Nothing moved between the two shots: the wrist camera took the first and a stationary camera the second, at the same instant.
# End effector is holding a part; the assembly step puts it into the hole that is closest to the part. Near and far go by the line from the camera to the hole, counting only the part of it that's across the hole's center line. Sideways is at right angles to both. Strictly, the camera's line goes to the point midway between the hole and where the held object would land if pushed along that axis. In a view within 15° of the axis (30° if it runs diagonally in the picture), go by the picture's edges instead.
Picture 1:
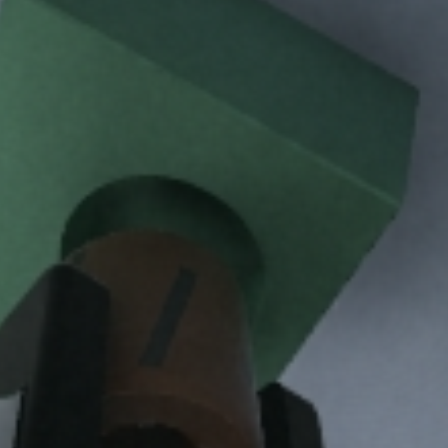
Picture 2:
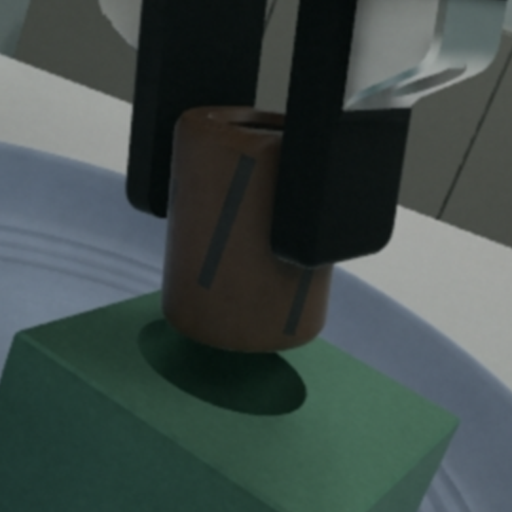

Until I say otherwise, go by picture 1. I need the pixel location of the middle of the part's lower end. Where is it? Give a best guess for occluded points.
(143, 309)
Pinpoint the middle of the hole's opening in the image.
(160, 272)
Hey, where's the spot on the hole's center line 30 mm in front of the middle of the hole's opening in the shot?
(94, 410)
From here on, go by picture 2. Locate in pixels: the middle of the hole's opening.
(222, 363)
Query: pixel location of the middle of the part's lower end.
(242, 322)
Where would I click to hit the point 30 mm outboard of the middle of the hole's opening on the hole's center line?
(291, 188)
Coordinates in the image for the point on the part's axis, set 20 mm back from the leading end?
(255, 196)
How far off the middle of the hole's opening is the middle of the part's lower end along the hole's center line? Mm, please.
7 mm
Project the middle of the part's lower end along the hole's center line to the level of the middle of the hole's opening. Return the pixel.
(227, 360)
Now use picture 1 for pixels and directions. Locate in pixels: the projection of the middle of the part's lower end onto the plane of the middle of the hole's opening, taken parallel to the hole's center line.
(157, 281)
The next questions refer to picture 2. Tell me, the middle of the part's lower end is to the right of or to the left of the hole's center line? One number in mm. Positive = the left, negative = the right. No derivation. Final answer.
0
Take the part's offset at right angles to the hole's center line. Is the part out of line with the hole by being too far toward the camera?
No
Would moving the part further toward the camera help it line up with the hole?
Yes
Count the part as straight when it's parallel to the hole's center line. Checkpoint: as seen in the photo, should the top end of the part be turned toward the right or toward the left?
right
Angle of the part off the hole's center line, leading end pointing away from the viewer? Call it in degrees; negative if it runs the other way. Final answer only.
-1
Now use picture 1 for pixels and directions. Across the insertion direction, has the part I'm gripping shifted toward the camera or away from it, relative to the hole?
It has shifted away from the camera.
